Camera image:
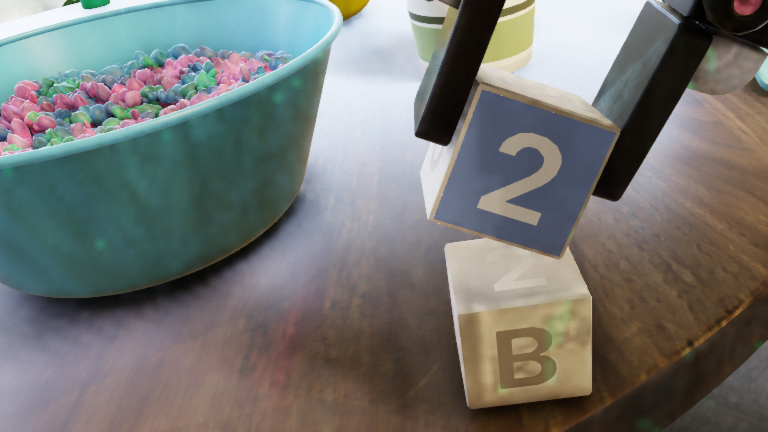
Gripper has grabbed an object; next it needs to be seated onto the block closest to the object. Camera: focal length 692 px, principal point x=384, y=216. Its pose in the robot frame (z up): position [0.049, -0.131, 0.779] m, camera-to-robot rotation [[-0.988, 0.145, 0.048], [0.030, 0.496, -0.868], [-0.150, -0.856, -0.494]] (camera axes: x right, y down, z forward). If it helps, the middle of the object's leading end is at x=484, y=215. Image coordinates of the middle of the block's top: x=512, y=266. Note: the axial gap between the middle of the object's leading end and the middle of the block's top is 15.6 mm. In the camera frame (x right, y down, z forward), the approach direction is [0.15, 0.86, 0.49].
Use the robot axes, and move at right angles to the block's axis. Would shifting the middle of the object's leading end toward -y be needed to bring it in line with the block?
yes
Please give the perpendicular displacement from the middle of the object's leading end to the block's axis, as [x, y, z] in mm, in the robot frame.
[-5.4, -1.2, 0.0]
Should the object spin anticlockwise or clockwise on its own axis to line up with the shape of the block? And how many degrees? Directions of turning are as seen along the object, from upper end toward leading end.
anticlockwise, 1.5°
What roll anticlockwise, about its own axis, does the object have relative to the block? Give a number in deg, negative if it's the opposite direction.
-1.5
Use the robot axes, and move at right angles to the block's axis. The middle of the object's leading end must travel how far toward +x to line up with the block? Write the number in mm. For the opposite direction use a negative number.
-5.4
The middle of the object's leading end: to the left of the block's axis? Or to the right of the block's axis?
left
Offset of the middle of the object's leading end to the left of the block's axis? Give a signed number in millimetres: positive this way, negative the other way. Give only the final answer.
5.2
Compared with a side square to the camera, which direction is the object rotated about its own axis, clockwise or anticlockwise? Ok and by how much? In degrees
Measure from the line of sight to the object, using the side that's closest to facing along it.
anticlockwise, 15.5°
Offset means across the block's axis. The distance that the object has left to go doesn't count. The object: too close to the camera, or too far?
Too close
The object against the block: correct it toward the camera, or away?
away
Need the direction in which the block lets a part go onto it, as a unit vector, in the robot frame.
[0.00, 0.00, -1.00]
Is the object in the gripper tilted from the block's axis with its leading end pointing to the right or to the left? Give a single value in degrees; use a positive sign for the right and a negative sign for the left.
-25.5
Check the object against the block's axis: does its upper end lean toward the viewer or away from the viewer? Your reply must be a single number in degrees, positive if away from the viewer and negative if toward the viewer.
11.4
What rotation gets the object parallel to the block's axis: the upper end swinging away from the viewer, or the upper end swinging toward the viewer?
toward
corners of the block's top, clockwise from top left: x=443, y=241, x=560, y=225, x=593, y=296, x=456, y=314
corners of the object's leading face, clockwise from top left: x=418, y=174, x=532, y=210, x=562, y=263, x=425, y=222
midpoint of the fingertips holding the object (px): x=510, y=154
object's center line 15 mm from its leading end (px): x=510, y=153
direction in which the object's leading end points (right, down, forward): [-0.31, 0.88, 0.35]
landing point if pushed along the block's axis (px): x=490, y=273
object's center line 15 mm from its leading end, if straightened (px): x=479, y=154
